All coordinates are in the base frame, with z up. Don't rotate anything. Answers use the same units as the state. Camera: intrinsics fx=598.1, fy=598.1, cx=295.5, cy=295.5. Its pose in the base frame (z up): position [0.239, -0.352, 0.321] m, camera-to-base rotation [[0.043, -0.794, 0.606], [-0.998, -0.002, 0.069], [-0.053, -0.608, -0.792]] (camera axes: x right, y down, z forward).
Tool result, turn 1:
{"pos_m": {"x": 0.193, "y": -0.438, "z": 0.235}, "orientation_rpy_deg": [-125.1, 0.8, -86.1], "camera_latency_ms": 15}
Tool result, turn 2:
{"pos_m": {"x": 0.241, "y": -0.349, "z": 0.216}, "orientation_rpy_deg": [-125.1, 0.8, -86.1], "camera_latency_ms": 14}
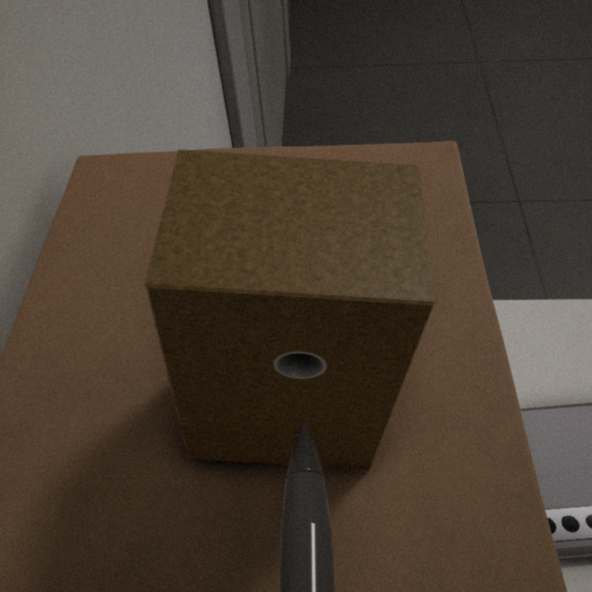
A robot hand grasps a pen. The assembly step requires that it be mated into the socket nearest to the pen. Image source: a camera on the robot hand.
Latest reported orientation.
[-125.1, 0.8, -86.1]
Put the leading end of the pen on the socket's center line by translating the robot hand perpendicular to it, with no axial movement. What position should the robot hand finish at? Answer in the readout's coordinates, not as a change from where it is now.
{"x": 0.241, "y": -0.347, "z": 0.212}
